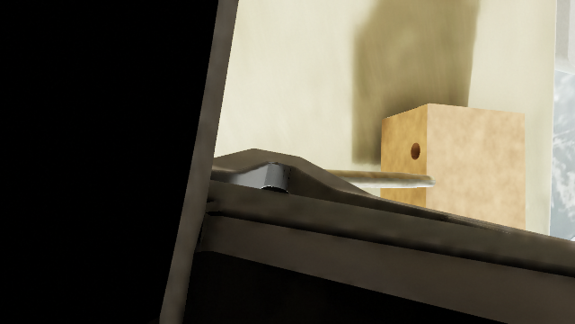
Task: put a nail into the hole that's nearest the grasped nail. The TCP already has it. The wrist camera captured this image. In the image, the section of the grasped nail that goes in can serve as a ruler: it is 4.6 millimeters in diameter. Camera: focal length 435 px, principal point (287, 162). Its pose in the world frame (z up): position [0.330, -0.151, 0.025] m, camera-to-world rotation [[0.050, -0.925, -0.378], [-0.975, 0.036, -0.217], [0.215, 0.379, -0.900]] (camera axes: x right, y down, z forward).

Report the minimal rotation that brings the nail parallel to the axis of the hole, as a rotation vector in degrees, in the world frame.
[-10, 1, 3]
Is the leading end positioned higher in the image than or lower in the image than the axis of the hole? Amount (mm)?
9.1 mm lower
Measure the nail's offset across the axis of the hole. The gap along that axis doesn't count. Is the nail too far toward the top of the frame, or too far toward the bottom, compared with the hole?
Too far toward the bottom
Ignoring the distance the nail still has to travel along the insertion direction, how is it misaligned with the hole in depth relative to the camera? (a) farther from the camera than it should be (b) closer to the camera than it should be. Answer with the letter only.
b
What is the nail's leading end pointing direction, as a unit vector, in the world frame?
[-0.15, -0.97, -0.17]
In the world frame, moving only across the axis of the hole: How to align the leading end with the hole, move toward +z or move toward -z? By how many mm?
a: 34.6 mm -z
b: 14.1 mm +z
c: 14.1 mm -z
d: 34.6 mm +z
c
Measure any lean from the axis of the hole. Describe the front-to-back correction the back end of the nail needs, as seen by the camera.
Leaning away from the camera
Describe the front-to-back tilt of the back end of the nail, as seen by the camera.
Leaning toward the camera
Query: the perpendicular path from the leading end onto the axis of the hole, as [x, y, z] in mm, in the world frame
[4.3, -0.4, -14.1]
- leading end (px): (431, 181)
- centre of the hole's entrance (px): (415, 151)
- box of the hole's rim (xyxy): [410, 142, 420, 160]
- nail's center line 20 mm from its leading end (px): (378, 179)
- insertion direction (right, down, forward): [0.97, 0.06, 0.25]
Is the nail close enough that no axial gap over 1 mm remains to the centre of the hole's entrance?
yes
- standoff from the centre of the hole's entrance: 0.7 mm
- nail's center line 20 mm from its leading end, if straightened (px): (371, 177)
